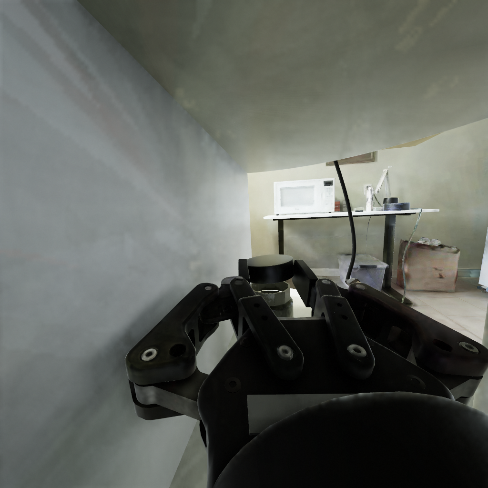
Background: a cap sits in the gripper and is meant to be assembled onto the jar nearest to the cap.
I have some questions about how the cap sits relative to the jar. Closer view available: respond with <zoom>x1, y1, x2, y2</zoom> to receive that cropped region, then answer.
<zoom>220, 230, 320, 330</zoom>
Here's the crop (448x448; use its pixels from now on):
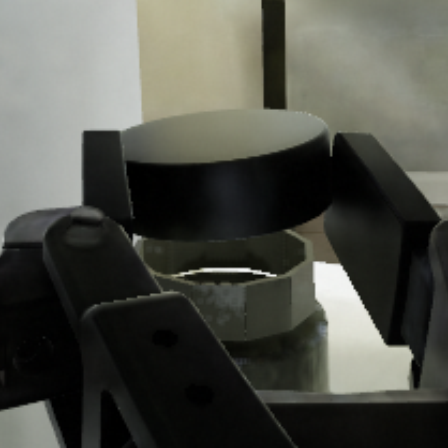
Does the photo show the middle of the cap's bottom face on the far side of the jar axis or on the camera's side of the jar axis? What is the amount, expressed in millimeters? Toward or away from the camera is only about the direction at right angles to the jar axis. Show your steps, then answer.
Leading end at [219, 203], jar at [221, 249]
Gap along the axis ≈ 13.2 mm
Pushed straight on, it lands at [221, 267]
Its miss has a component of 18.1 px towards the camera
Scale that way ≈ 1.83 px/mm
Offset = 18.1 / 1.83 = 9.9 mm
So: 9.9 mm to the camera's side
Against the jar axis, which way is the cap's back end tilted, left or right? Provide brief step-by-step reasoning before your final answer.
Leading end at [219, 203]
10 mm back along its center line: [214, 154]
If it were straight, that would be at [218, 154]
The difference has a component of 3.9 px left
At about 5.14 px/mm, that's 3.9 / 5.14 = 0.8 mm
Its back end leans asin(0.8 / 10) = 5° that way, so its leading end points right
So: Left
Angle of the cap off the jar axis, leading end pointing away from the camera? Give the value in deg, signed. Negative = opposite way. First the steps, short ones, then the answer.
If it were straight, the cap would be seen about 72° from end-on
It's seen about 72° from end-on
Its back end leans 72 - 72 = 0°
So: 0
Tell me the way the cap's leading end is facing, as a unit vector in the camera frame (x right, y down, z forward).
[0.13, 0.98, 0.14]
